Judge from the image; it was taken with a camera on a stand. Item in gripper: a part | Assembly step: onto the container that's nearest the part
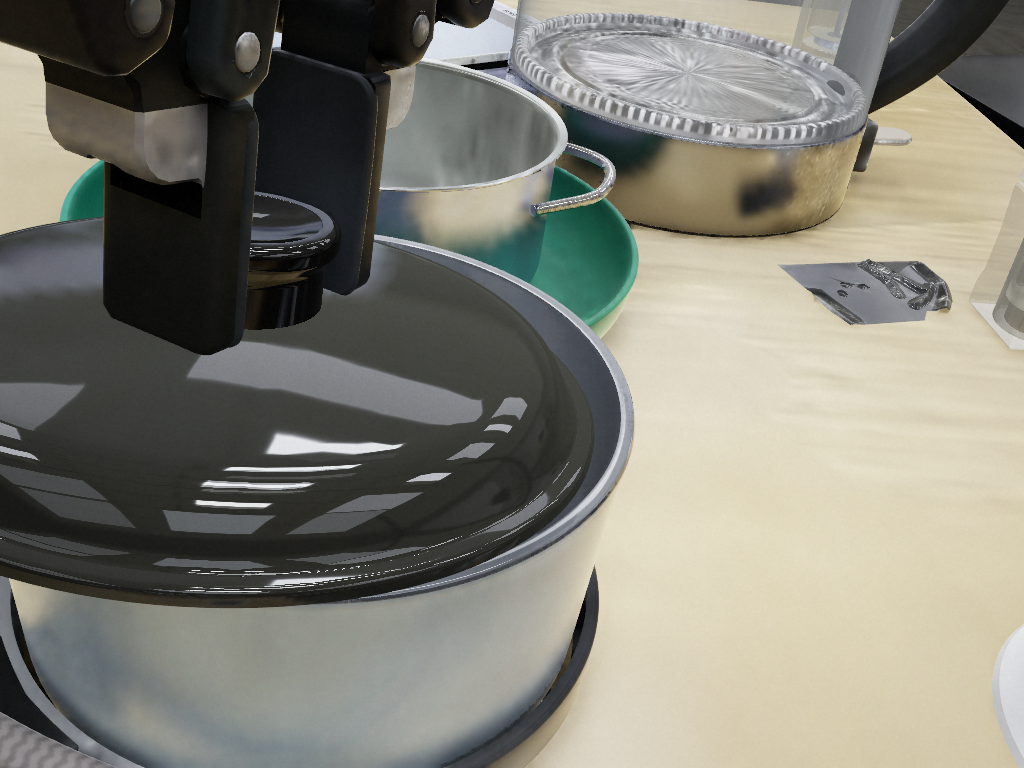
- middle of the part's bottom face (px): (236, 378)
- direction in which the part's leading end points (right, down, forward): [-0.16, 0.89, 0.43]
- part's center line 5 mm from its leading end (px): (237, 351)
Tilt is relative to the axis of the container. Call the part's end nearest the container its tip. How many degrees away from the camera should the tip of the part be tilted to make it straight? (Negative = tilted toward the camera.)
7°
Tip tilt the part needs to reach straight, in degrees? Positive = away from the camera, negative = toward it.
+7°
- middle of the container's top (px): (319, 369)
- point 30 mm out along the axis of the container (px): (323, 228)
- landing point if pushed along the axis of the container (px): (236, 436)
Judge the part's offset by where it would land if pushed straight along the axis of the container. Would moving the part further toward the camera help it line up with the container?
No
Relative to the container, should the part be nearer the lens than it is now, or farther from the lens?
Farther
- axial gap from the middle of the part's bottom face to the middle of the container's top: 1.21 cm
